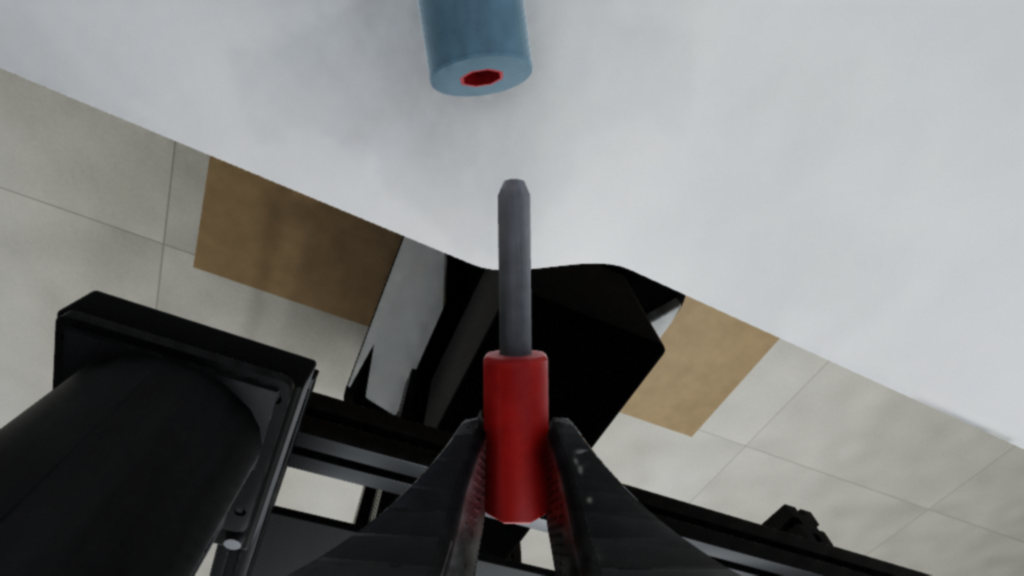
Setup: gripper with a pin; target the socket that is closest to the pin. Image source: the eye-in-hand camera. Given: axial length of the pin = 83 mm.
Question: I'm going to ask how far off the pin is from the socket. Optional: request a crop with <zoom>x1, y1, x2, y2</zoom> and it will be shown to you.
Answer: <zoom>320, 0, 660, 340</zoom>
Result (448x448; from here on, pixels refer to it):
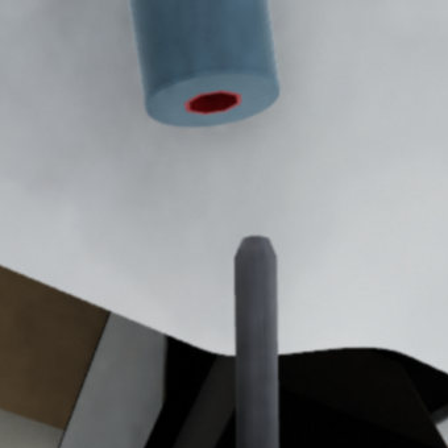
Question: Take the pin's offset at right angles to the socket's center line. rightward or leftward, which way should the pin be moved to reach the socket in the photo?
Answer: leftward
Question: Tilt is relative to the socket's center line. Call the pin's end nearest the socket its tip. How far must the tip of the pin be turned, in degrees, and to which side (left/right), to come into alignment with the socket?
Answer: 8 degrees, left
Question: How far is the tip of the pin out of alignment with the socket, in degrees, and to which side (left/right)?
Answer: 8 degrees, right
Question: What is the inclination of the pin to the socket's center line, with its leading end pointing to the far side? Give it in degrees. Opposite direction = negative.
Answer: 4
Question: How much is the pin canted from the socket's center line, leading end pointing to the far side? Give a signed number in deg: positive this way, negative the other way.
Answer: 4
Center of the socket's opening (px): (213, 103)
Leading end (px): (255, 238)
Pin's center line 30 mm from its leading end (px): (257, 396)
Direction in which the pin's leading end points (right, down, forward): [-0.01, -1.00, -0.03]
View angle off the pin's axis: 78°
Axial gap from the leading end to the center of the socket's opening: 25 mm
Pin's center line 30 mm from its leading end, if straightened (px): (277, 393)
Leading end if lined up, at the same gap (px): (233, 241)
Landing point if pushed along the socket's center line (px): (236, 99)
